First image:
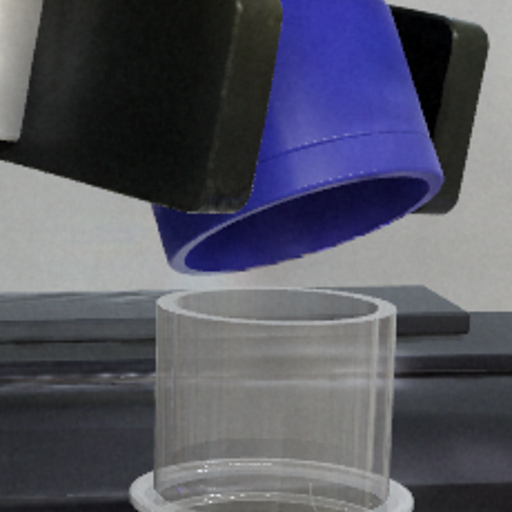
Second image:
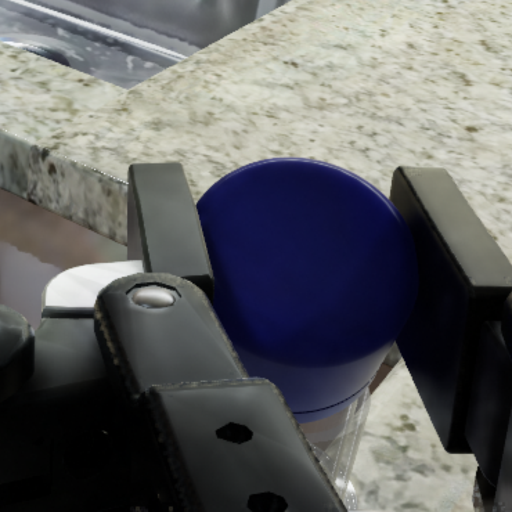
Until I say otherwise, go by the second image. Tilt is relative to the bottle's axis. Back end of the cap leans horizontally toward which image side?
Right
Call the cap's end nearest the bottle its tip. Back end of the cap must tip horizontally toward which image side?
Left
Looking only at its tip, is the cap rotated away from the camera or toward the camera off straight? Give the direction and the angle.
Away from the camera, 27°
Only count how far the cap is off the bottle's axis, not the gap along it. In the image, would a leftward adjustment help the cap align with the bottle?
No
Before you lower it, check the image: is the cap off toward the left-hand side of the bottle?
Yes
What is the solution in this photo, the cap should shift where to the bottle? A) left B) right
B
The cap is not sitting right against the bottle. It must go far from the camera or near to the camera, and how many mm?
Near to the camera, by 1.7 mm.
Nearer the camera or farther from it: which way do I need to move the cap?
Nearer the camera.
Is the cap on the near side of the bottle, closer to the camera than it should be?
No
